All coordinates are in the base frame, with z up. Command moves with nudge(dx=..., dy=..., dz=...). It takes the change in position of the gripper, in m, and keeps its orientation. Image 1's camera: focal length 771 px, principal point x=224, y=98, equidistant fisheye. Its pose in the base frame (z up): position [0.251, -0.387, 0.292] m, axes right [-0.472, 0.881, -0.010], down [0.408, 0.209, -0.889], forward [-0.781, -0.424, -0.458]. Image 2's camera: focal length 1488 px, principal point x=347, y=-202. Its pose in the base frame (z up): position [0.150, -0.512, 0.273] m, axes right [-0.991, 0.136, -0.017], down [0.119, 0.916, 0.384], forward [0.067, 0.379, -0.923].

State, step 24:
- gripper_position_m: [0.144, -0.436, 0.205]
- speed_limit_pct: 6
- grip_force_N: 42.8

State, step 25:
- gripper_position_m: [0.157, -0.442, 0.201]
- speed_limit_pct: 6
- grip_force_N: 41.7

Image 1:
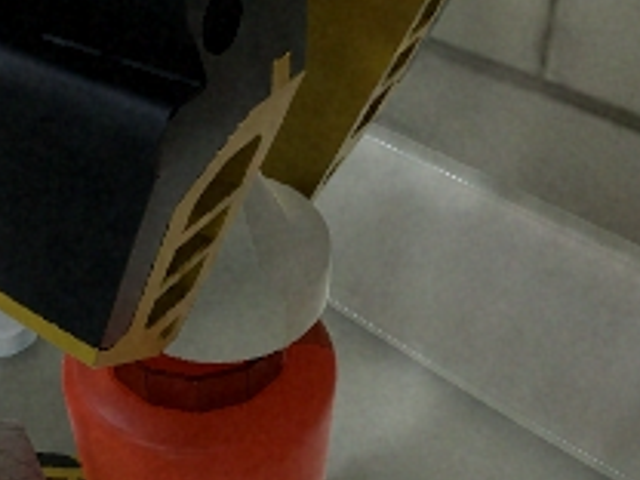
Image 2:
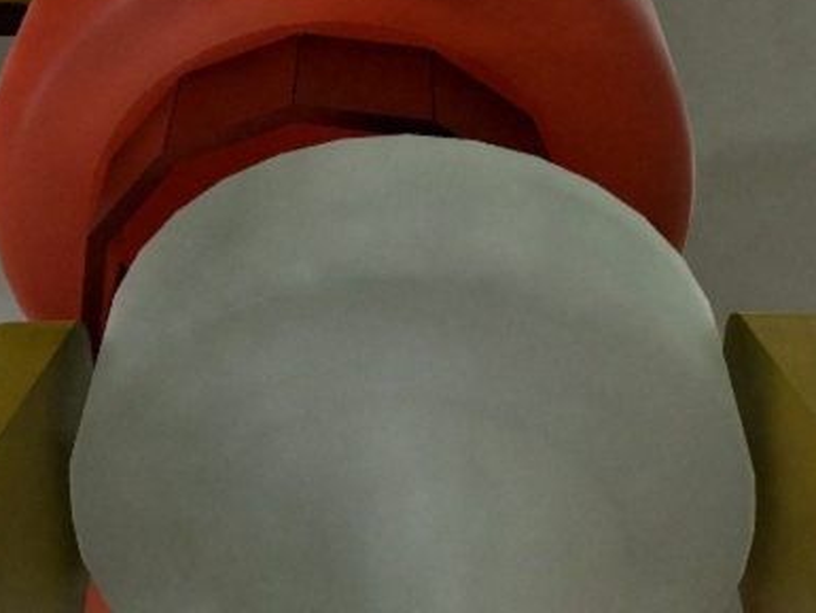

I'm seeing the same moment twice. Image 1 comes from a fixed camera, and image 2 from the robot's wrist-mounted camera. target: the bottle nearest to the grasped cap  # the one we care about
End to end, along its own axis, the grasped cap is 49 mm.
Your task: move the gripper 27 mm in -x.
nudge(dx=-0.027, dy=0.000, dz=0.000)
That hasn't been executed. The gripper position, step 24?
[0.144, -0.436, 0.205]
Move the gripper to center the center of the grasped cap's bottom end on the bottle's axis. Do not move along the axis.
nudge(dx=0.005, dy=-0.002, dz=0.000)
